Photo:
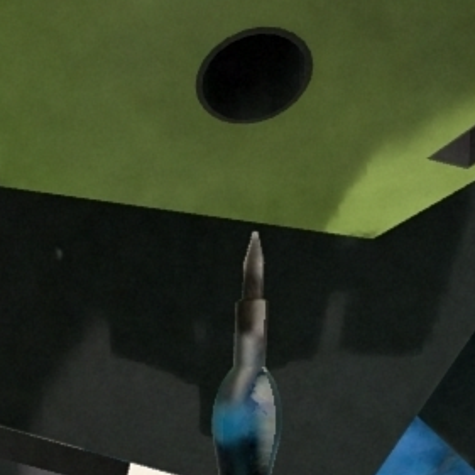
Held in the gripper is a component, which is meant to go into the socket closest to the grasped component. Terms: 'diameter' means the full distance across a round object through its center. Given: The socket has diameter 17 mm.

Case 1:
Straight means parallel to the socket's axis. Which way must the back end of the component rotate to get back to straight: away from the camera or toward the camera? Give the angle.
Toward the camera, 10°
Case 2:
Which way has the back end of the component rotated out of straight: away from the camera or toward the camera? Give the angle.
Away from the camera, 10°
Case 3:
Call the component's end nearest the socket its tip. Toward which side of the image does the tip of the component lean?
Right
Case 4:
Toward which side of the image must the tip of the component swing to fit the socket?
Left
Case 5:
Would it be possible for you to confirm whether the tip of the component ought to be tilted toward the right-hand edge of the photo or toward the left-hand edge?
It ought to be tilted toward the left-hand edge.
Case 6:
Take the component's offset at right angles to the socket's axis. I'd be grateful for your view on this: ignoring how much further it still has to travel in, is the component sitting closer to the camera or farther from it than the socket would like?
farther
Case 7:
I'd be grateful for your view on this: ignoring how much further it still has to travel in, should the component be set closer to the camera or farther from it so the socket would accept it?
closer
